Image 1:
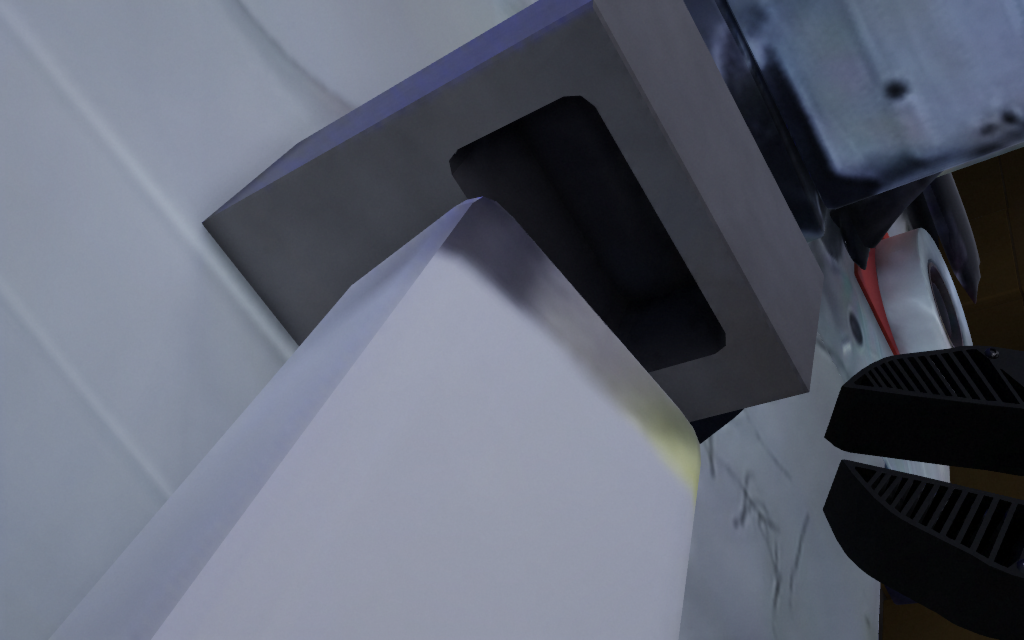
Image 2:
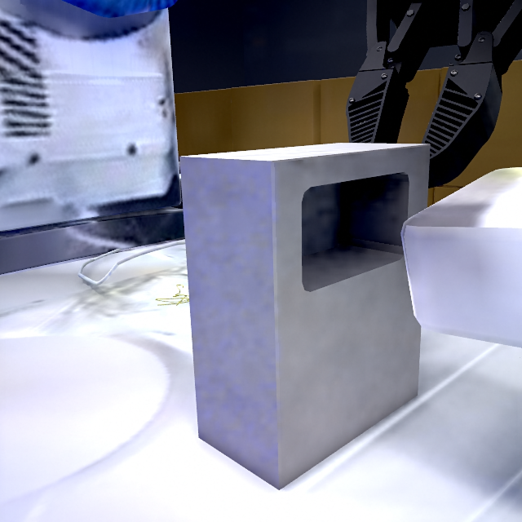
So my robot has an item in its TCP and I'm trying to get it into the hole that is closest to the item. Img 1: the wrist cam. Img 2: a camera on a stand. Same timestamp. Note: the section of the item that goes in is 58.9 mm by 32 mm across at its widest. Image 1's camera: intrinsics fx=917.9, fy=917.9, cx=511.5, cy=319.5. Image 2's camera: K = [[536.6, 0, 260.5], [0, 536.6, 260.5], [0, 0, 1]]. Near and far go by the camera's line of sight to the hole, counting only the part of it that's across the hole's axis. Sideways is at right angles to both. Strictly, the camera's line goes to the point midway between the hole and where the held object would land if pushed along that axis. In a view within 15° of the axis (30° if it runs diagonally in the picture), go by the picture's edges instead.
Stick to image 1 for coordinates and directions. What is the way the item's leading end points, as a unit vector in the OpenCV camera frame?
[0.25, -0.50, 0.83]
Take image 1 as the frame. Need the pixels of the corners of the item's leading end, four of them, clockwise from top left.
[372, 285], [496, 190], [699, 425], [566, 492]
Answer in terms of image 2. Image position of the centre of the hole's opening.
[360, 227]
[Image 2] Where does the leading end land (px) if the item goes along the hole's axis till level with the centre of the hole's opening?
[360, 228]
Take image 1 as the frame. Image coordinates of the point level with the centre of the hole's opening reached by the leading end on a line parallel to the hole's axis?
[586, 254]
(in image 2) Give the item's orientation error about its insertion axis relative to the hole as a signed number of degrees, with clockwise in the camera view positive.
-10°
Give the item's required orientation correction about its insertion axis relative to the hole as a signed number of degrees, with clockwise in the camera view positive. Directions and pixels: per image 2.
10°
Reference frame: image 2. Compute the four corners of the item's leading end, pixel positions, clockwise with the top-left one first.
[393, 223], [485, 172], [496, 258], [411, 324]
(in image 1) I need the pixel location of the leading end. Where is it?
[535, 354]
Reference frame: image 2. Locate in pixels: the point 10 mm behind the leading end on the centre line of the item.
[483, 243]
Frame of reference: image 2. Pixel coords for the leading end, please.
[451, 242]
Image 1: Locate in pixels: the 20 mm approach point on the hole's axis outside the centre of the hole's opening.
[559, 310]
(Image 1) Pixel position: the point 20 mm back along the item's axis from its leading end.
[505, 424]
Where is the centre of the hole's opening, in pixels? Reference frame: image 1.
[588, 254]
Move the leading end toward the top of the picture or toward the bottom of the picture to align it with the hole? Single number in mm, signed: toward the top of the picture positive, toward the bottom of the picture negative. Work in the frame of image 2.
0.4
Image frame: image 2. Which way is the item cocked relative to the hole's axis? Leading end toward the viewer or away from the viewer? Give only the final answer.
away
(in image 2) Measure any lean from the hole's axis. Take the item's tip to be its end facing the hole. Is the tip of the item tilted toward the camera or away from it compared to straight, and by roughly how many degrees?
Away from the camera, 3°
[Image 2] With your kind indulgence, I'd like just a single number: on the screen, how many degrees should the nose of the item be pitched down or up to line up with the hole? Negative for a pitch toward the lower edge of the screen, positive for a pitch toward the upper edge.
+6°
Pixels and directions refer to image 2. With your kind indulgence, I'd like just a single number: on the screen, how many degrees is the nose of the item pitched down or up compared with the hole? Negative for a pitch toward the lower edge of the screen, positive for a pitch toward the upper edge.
-6°
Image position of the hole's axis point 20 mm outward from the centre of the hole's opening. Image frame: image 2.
[411, 235]
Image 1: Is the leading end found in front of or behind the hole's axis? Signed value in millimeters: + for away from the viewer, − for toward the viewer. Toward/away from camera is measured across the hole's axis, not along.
0.4
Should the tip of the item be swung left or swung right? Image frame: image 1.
It should be swung right.
